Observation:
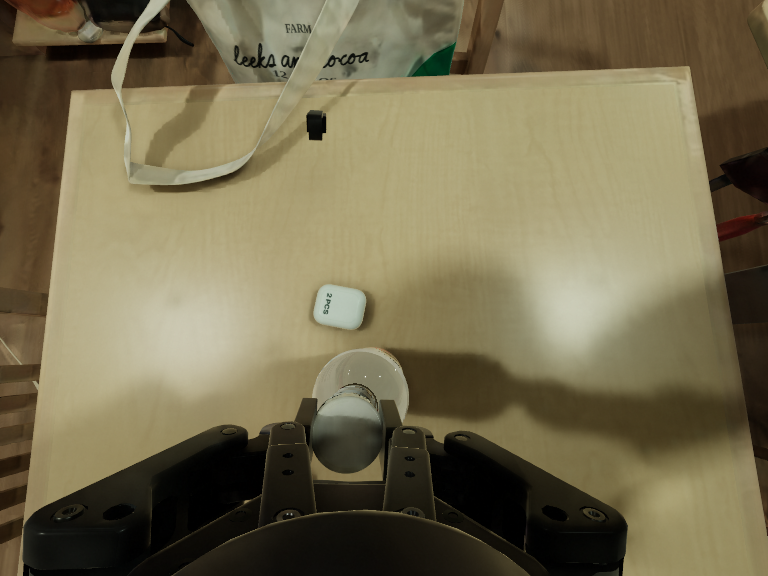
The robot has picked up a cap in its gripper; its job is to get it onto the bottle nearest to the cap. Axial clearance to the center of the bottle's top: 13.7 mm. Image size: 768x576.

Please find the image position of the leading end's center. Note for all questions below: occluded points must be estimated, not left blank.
[347, 426]
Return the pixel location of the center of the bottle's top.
[350, 414]
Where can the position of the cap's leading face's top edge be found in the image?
[347, 392]
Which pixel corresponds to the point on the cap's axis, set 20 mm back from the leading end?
[347, 433]
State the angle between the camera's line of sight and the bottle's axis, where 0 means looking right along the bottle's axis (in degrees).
12°
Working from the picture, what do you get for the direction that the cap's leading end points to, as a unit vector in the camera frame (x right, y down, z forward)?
[-0.11, 0.23, 0.97]
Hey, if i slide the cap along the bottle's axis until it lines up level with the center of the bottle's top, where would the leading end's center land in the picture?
[350, 421]
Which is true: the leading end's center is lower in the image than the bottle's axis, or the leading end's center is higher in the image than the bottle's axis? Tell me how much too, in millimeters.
lower, 3.3 mm
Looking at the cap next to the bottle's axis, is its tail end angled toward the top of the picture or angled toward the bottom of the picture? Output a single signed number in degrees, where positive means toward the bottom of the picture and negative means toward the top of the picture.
-5
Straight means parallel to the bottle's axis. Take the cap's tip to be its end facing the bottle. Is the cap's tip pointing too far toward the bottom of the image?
Yes
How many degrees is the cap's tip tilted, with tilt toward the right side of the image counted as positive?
-8°
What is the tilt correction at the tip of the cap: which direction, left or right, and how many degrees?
Right, 8°
